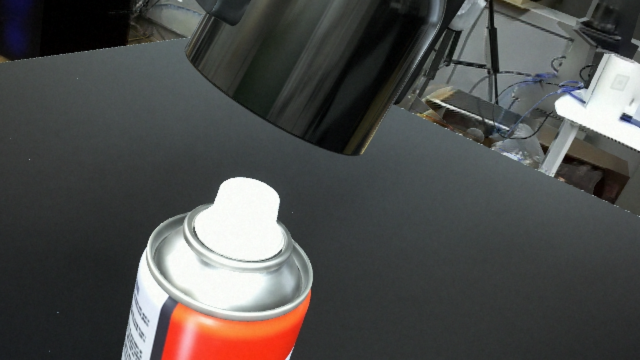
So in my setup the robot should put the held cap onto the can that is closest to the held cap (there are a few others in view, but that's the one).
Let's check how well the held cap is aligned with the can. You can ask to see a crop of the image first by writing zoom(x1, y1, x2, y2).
zoom(90, 0, 380, 290)
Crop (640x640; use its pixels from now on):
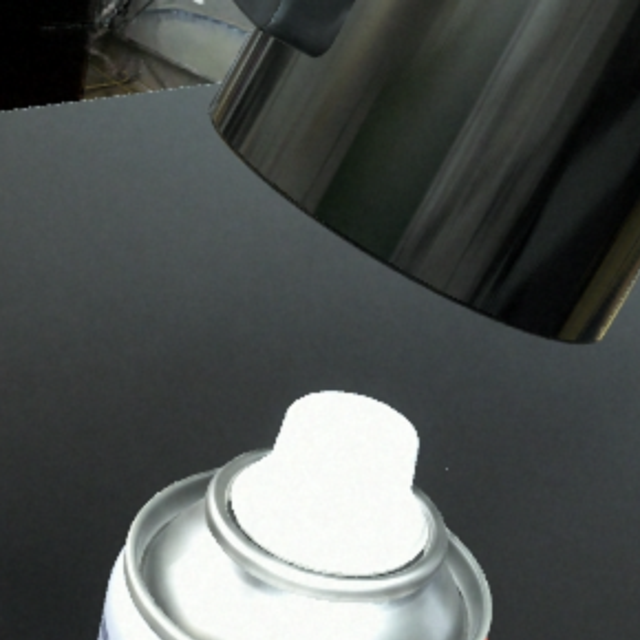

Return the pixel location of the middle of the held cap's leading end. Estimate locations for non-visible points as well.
(413,218)

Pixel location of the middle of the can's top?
(355,423)

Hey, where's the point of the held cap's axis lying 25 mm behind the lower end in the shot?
(521,31)

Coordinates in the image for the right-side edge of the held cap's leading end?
(602,327)

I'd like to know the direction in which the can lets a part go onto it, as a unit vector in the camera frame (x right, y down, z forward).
[-0.28, 0.85, 0.44]

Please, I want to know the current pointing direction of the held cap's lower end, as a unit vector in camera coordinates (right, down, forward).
[-0.51, 0.81, 0.28]

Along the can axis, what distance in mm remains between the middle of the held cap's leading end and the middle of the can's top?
28.9 mm

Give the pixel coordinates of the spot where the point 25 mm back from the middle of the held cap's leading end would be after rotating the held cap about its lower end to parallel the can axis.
(470,12)

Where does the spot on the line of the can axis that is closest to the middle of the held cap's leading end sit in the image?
(411,218)

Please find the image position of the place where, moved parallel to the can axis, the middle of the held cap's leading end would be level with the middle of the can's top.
(356,423)

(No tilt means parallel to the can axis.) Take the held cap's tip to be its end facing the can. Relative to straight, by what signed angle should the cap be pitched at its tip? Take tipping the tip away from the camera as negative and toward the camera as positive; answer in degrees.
-8°

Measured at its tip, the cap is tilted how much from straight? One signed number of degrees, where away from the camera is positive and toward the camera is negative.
-8°

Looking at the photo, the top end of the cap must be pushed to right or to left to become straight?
left

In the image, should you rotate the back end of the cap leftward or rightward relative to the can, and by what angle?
Leftward, 14°
